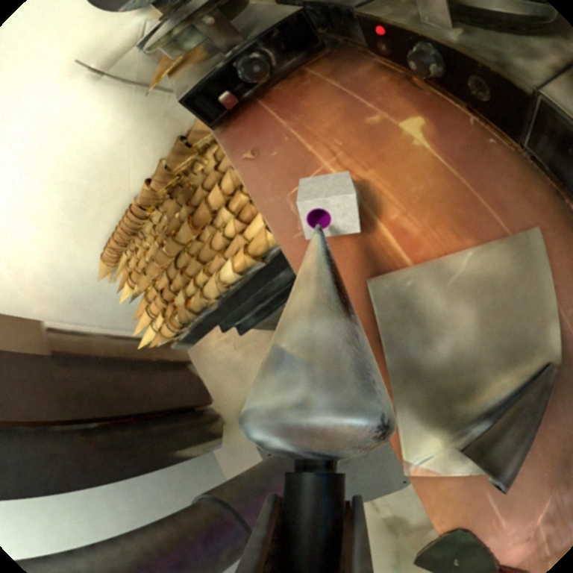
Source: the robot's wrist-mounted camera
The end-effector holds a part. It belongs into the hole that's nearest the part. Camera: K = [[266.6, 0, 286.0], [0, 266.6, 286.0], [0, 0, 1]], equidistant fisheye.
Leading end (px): (318, 224)
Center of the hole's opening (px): (318, 219)
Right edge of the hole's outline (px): (329, 219)
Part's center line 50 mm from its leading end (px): (319, 273)
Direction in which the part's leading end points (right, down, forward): [0.07, -0.76, 0.65]
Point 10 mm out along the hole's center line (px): (318, 225)
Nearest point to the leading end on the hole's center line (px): (318, 227)
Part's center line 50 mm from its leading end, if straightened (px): (318, 268)
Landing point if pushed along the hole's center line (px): (318, 216)

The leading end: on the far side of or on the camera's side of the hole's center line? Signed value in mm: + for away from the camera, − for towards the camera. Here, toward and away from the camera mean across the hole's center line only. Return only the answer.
-2.6

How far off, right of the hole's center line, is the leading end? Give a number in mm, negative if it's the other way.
-0.3

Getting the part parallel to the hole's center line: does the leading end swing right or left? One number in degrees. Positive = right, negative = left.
0

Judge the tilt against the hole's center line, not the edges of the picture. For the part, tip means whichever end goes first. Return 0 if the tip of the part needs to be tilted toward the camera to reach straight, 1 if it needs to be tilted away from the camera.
1

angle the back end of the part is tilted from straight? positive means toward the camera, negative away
-5°
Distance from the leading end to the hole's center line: 2.6 mm
